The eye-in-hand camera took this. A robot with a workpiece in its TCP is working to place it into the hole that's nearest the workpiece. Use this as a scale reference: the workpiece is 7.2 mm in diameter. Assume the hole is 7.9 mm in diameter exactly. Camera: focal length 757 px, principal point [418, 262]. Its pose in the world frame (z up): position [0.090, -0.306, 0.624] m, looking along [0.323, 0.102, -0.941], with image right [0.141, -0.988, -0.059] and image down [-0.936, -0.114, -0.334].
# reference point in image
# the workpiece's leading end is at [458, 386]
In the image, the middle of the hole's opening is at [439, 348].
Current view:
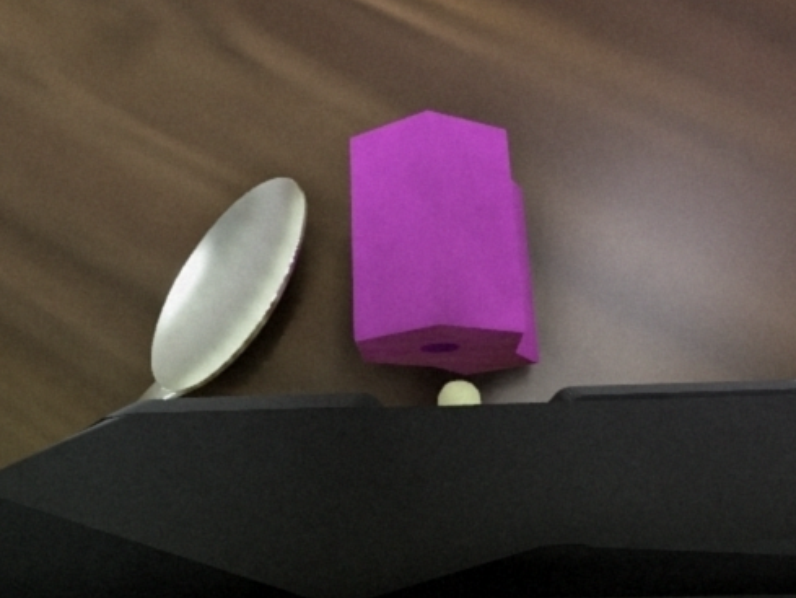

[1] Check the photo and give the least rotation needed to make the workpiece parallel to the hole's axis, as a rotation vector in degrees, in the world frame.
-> [4, -21, 1]
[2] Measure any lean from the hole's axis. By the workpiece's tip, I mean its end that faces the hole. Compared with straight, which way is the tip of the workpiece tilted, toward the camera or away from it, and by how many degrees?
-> Away from the camera, 21°
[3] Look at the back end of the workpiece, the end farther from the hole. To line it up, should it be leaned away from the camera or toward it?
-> Away
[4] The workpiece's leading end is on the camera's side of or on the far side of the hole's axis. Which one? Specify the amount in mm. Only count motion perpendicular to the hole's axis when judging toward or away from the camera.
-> Camera's side, 8.7 mm
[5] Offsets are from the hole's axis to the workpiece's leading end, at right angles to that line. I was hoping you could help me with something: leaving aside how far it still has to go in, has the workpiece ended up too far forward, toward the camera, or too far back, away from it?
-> forward
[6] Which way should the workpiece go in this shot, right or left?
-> It should go left.
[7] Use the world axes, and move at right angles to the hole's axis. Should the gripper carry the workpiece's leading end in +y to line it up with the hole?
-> Yes
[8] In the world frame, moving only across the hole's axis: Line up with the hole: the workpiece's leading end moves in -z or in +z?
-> -z
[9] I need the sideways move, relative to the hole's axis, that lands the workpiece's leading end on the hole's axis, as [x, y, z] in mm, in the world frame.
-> [-0.6, 3.0, -8.7]
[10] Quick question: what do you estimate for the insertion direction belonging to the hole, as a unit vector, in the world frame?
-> [0.98, 0.19, 0.00]
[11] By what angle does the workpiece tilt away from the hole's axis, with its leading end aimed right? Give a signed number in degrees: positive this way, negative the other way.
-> 1
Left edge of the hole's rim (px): [419, 349]
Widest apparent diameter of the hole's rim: 41 px
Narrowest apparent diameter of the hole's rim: 9 px
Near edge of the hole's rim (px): [439, 343]
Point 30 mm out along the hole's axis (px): [449, 512]
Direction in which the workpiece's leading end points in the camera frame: [0.00, -0.76, 0.65]
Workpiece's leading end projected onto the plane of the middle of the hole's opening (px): [455, 336]
